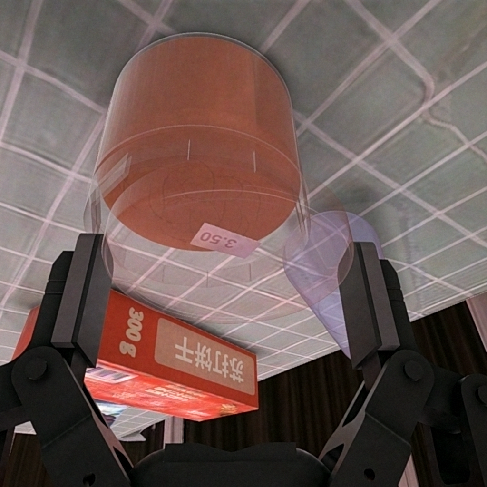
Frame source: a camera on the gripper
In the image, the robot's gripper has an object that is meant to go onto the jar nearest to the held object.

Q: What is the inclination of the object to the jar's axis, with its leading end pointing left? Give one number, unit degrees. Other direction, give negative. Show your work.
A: Leading end at (229, 246)
10 mm back along its center line: (229, 270)
If it were straight, that would be at (229, 270)
The difference has a component of 0.3 px left
At about 2.97 px/mm, that's 0.3 / 2.97 = 0.1 mm
Its back end leans asin(0.1 / 10) = 1° that way, so its leading end points right
Final answer: -1

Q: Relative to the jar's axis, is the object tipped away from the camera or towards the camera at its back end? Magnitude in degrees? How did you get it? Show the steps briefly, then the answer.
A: Leading end at (229, 246)
10 mm back along its center line: (229, 270)
If it were straight, that would be at (229, 270)
The difference has a component of 0.4 px towards the camera
At about 1.53 px/mm, that's 0.4 / 1.53 = 0.3 mm
Its back end leans asin(0.3 / 10) = 2° that way, so its leading end points away from the camera
Final answer: Towards, 2 degrees

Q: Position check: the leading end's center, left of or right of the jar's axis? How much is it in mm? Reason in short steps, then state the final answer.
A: Leading end at (229, 246), jar at (200, 237)
Gap along the axis ≈ 4.0 mm
Pushed straight on, it lands at (229, 237)
Its miss has a component of 28.8 px right
Scale that way ≈ 2.81 px/mm
Offset = 28.8 / 2.81 = 10.2 mm
Final answer: Right, 10.2 mm
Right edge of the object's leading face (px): (344, 248)
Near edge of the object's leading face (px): (235, 155)
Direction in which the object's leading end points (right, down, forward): [-0.02, -0.80, 0.59]
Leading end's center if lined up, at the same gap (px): (200, 246)
